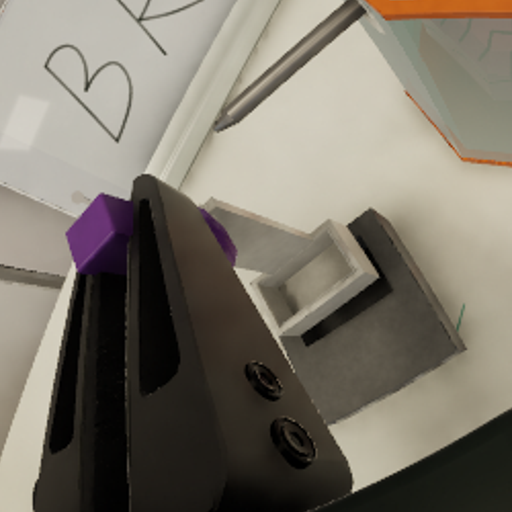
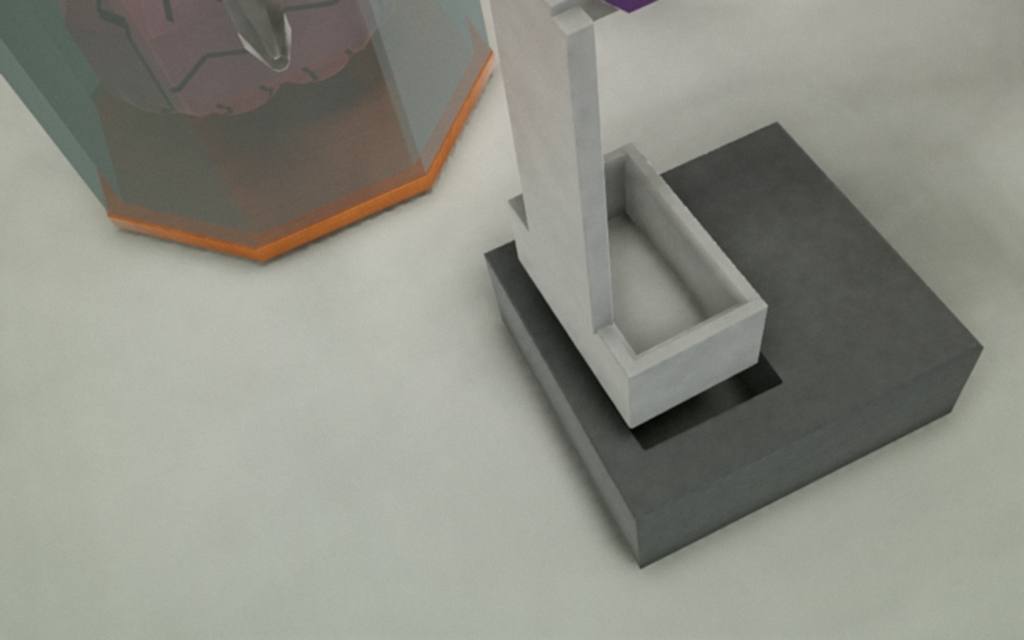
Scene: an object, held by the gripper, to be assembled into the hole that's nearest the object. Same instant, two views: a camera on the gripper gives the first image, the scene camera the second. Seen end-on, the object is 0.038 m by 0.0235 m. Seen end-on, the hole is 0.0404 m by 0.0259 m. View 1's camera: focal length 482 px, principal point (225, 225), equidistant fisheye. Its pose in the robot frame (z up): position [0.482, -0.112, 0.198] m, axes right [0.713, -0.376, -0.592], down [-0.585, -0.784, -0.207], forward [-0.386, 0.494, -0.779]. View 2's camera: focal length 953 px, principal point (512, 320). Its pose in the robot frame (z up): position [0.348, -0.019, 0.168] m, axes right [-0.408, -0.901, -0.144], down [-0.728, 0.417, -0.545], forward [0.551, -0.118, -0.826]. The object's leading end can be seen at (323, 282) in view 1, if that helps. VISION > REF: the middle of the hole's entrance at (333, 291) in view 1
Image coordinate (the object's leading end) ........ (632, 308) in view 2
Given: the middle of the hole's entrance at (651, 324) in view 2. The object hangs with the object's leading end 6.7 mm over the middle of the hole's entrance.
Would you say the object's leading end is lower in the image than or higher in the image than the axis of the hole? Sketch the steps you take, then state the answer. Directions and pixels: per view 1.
Leading end at (323, 282), hole at (333, 291)
Gap along the axis ≈ 6.7 mm
Pushed straight in, it lands at (330, 283)
Its miss has a component of 6.6 px up in the image
Scale that way ≈ 2.64 px/mm
Offset = 6.6 / 2.64 = 2.5 mm
Answer: Higher
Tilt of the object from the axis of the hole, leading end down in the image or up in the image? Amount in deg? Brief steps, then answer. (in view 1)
Leading end at (323, 282)
50 mm back along its center line: (247, 266)
If it were straight, that would be at (248, 262)
The difference has a component of 4.2 px down in the image
At about 3.55 px/mm, that's 4.2 / 3.55 = 1.2 mm
Its tail end leans asin(1.2 / 50) = 1° that way, so its leading end points up in the image
Answer: Up, 1°
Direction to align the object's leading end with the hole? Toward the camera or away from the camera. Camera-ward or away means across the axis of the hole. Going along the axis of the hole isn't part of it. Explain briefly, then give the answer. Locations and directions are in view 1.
View 1: leading end at (323, 282), hole at (333, 291)
View 2: leading end at (632, 308), hole at (651, 324)
Let g be the gap along the axis, d the offset away from view 1's camera, and s the offset downward in view 1
s ≈ -2.5 mm
In view 1 it looks 4.4 mm out along the axis: 0.41 g + 0.91 d + 0.02 s = 4.4
In view 2 it looks 2.8 mm out along the axis: 0.54 g - 0.8 d - 0.27 s = 2.8
Solving: g = 6.7 mm, d = 1.9 mm
Answer: Toward
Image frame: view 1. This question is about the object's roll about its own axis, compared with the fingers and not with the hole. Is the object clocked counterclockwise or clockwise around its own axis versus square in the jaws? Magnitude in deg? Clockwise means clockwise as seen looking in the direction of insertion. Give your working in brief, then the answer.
Across its leading end, its midline runs from (285, 310) to (363, 250)
Square in the fingers, that would run from (285, 310) to (363, 251)
So it's rolled about 1° counterclockwise
Answer: Counterclockwise, 1°
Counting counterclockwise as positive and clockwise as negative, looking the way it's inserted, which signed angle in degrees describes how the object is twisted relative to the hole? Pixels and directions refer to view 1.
2°
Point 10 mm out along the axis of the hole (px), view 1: (322, 288)
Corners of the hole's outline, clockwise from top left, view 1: (278, 291), (359, 233), (393, 290), (306, 347)
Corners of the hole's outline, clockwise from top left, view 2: (532, 272), (659, 214), (783, 382), (640, 452)
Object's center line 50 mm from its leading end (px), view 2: (625, 80)
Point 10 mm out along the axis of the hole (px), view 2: (649, 291)
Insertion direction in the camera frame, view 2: [0.14, 0.54, 0.83]
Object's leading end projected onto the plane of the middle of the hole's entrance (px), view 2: (633, 329)
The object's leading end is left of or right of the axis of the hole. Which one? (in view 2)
Left
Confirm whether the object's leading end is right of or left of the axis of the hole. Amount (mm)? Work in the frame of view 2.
Left, 3.0 mm
